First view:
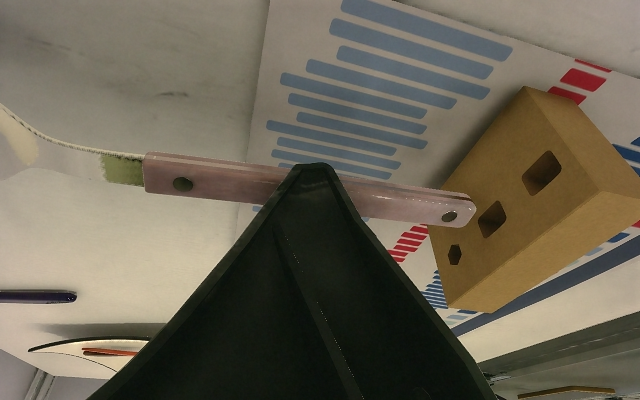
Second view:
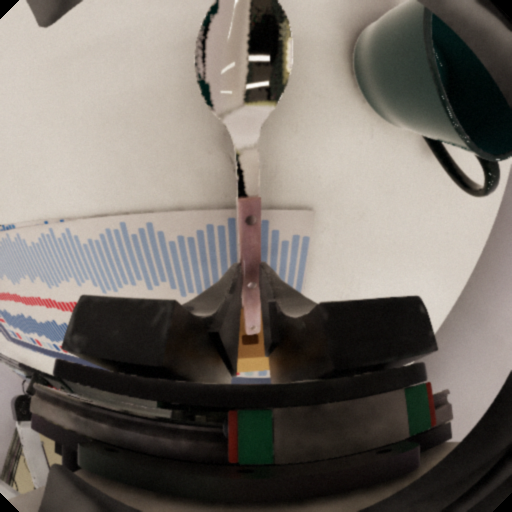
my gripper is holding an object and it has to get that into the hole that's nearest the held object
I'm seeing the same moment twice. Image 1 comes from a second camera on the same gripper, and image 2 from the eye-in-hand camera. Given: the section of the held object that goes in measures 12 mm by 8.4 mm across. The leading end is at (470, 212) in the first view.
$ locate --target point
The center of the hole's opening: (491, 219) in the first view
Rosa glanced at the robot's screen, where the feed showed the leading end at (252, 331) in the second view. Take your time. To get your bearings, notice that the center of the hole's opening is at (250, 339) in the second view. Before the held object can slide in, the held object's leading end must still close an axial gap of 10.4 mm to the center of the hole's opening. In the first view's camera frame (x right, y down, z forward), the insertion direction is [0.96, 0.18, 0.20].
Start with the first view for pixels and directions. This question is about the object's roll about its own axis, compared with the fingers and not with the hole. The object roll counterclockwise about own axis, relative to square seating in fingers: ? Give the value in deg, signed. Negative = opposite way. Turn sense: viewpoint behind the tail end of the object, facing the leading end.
13
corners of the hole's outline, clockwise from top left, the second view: (241, 335), (258, 334), (259, 343), (242, 345)
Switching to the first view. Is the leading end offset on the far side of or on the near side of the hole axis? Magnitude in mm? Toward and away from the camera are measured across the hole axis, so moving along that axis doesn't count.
1.3 mm to the near side
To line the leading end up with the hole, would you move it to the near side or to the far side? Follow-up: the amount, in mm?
1.3 mm to the far side
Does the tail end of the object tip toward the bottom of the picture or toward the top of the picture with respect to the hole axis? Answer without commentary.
down
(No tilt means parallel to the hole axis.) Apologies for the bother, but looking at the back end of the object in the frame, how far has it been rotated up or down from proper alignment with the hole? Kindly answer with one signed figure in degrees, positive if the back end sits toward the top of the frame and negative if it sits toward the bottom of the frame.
-3°
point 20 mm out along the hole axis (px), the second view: (249, 324)
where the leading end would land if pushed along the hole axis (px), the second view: (252, 339)
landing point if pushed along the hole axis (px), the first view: (494, 216)
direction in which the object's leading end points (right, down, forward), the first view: [0.97, 0.12, 0.23]
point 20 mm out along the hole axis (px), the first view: (445, 211)
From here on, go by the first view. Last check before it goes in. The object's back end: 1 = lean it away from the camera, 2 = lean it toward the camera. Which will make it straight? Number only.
1
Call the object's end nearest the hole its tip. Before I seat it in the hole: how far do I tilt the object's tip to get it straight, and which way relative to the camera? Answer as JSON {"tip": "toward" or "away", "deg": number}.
{"tip": "toward", "deg": 2}
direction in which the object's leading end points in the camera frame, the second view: [0.01, 0.79, 0.61]
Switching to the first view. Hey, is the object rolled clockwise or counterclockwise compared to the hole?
counterclockwise
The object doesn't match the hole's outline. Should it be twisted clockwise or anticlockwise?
clockwise
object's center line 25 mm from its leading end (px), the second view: (251, 312)
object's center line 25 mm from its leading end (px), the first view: (411, 204)
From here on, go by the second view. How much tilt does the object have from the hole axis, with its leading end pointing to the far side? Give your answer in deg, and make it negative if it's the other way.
4
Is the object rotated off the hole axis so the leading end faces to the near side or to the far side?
far side
